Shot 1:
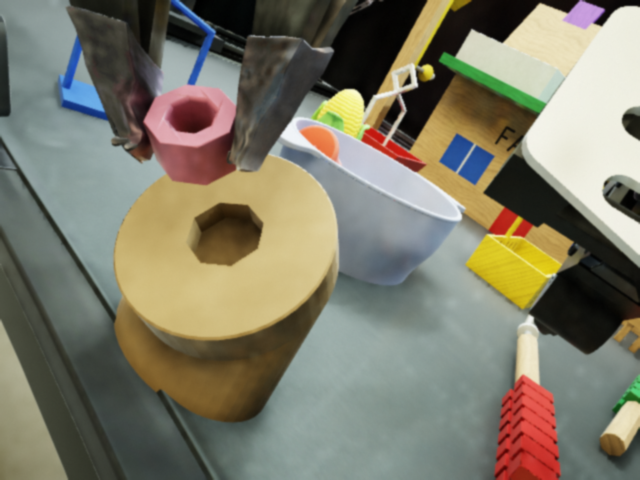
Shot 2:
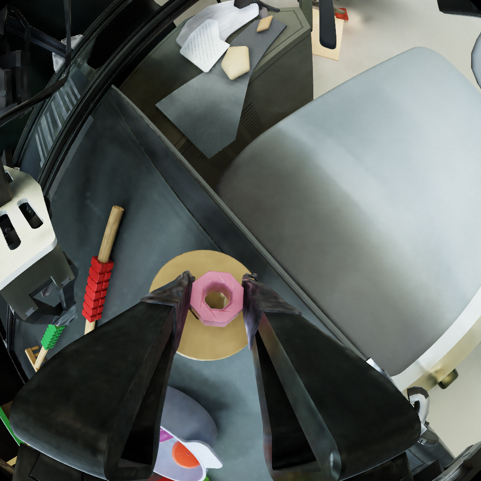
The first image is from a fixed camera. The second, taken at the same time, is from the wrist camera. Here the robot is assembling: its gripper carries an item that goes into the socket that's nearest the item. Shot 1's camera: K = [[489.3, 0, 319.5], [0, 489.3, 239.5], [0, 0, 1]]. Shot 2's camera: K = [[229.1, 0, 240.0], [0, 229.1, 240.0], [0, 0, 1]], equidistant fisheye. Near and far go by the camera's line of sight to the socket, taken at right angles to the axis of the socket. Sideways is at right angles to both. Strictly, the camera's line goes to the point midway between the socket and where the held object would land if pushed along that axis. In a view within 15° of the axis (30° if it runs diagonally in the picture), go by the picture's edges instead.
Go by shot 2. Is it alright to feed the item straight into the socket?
Not yet. Swing the item's tail end 5° to the right, pivoting on its leading end. Move the item 2.0 mm to the left and 7.4 mm toward the top of the picture. Then push it straight in.
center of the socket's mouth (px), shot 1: [225, 232]
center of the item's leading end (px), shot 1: [200, 153]
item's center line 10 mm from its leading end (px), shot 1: [193, 123]
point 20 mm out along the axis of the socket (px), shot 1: [206, 188]
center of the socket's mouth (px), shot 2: [206, 301]
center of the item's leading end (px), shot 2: [216, 303]
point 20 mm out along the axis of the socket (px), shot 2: [211, 290]
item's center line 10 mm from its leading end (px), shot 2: [217, 297]
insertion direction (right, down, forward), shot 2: [-0.23, 0.50, 0.84]
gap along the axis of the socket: 24.5 mm
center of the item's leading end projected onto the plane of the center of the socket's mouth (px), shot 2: [209, 315]
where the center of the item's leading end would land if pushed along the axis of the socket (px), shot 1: [223, 211]
